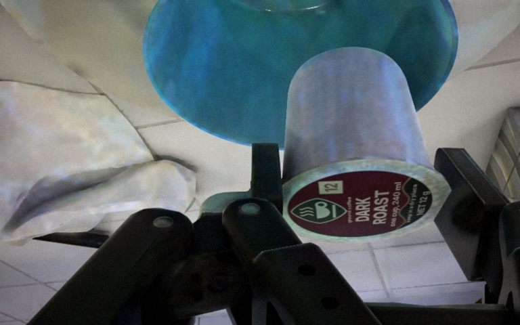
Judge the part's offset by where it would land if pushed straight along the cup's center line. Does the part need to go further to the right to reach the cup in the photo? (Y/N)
N
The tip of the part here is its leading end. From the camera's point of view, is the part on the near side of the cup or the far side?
The far side.
